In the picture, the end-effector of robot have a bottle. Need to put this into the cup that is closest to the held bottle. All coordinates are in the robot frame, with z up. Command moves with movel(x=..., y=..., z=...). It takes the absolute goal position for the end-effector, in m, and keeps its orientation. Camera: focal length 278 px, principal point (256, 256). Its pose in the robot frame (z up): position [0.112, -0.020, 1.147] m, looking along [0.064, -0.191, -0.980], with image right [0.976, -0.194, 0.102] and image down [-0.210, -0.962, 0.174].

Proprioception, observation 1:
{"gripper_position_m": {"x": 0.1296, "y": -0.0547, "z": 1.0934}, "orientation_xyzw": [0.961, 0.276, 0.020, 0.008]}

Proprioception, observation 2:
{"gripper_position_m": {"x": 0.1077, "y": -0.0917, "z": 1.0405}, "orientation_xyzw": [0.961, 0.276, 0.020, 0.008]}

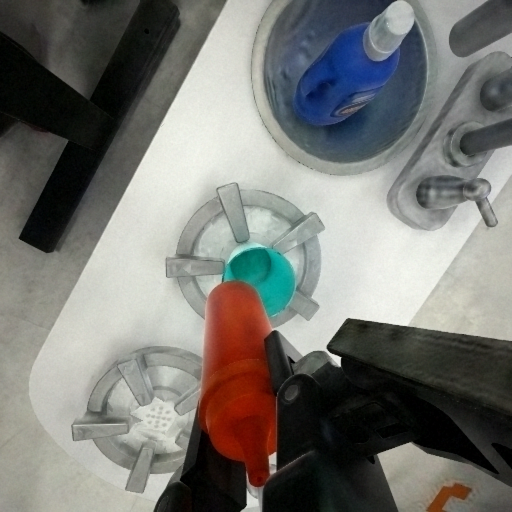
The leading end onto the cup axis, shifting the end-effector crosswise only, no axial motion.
movel(x=0.1266, y=-0.0820, z=1.0405)
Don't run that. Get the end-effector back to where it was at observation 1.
movel(x=0.1296, y=-0.0547, z=1.0934)
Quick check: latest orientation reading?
[0.961, 0.276, 0.020, 0.008]
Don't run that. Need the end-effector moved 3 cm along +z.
movel(x=0.1077, y=-0.0917, z=1.0705)
